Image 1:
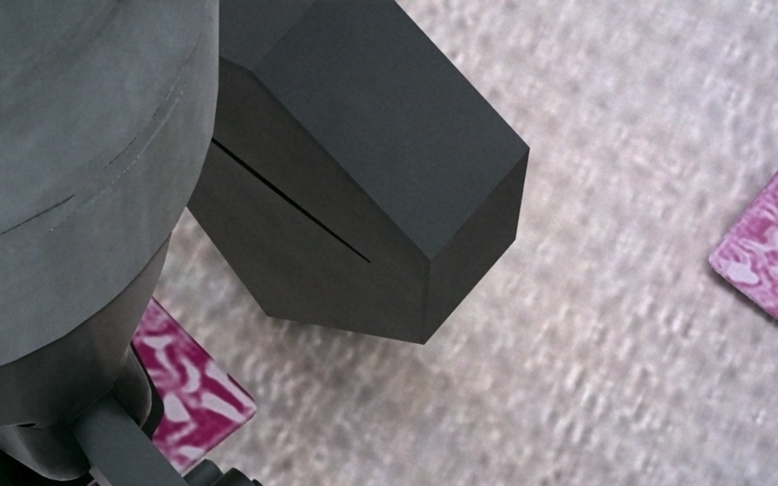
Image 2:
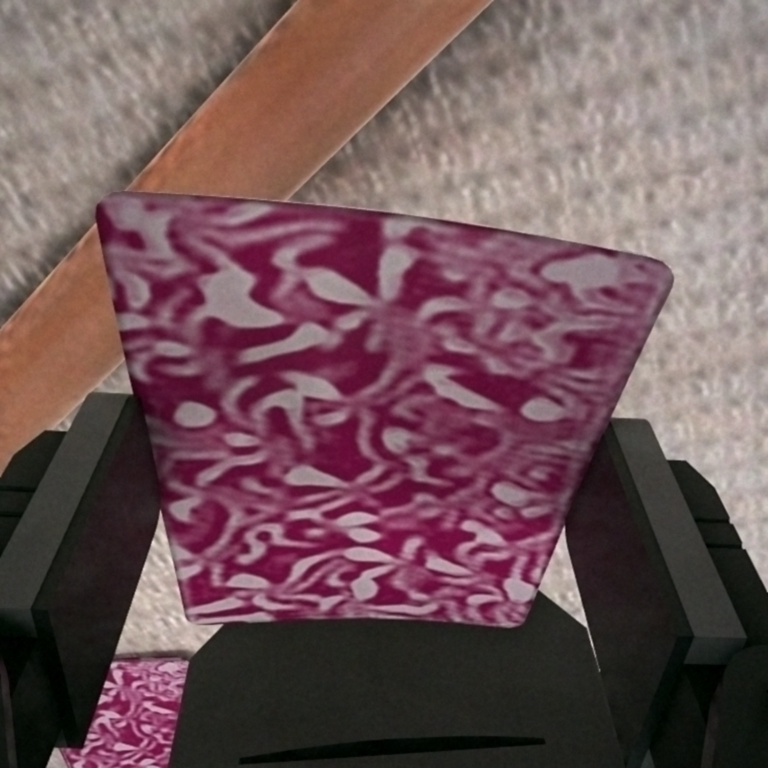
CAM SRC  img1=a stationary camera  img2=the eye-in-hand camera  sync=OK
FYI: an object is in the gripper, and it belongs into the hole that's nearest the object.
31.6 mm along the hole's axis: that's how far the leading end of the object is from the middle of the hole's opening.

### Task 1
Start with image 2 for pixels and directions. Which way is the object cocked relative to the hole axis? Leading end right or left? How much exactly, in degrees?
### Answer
left, 5 degrees
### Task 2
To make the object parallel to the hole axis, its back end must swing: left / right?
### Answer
left
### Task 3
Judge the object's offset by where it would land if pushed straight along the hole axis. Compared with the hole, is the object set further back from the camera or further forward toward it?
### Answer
Further back
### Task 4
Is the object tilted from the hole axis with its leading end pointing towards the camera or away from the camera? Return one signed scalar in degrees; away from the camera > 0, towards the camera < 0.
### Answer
+15
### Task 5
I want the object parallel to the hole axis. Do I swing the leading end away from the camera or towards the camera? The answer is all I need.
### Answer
towards
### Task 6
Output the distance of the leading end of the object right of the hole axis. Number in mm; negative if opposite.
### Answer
-3
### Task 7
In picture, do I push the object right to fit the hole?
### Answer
Yes
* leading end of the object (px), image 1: (164, 304)
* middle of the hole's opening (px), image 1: (256, 174)
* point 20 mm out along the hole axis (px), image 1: (190, 246)
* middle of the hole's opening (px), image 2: (391, 746)
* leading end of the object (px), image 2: (358, 623)
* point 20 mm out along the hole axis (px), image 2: (382, 679)
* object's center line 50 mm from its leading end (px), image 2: (368, 445)
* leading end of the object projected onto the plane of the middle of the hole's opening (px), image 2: (374, 732)
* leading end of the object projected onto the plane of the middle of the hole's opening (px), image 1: (268, 189)
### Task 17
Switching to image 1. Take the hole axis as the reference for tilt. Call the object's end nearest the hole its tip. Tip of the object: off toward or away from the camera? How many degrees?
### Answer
Away, 12°
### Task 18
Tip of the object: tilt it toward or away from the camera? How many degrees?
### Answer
Toward, 12°
